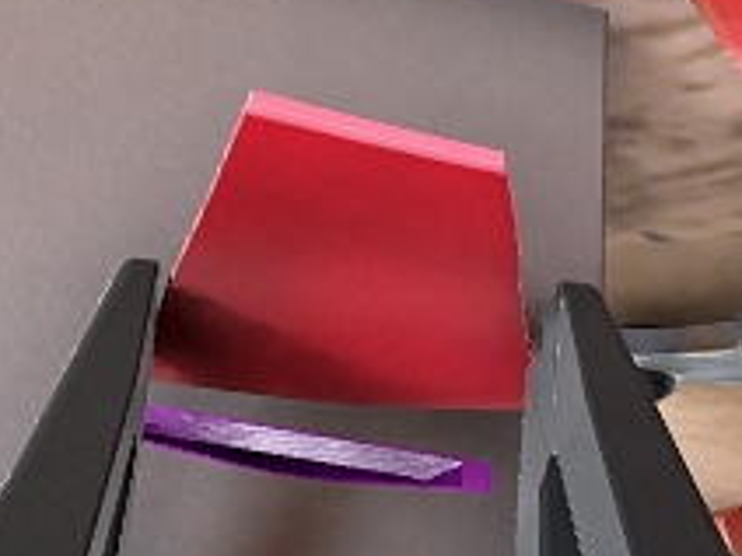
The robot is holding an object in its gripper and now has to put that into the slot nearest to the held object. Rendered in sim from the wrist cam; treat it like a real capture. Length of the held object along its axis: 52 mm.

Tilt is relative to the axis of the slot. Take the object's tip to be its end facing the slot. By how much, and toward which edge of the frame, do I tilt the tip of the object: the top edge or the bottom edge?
11.6° toward the top edge
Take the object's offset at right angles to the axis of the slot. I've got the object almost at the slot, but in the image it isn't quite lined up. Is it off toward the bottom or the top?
top
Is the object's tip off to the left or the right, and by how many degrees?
The right, 13.3°
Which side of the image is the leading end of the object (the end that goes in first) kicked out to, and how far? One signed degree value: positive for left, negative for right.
-13.3°
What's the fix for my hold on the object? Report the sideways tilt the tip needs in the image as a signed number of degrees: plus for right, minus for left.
-13.3°
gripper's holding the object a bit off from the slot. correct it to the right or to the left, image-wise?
to the left
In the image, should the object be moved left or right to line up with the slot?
Left
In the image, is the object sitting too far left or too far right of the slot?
Right
